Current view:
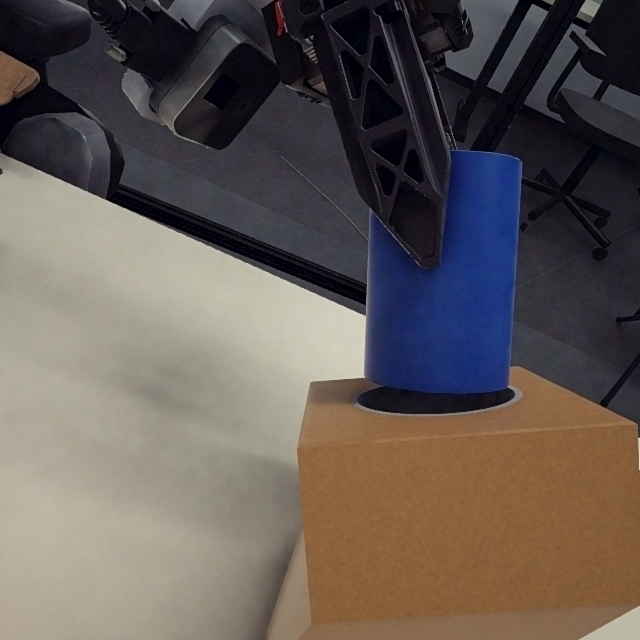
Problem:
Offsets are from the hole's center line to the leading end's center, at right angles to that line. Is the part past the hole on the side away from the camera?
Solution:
Yes
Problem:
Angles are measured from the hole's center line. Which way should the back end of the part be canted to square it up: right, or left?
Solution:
It should be canted left.
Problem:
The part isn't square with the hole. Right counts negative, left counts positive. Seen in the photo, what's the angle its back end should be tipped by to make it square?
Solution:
6°
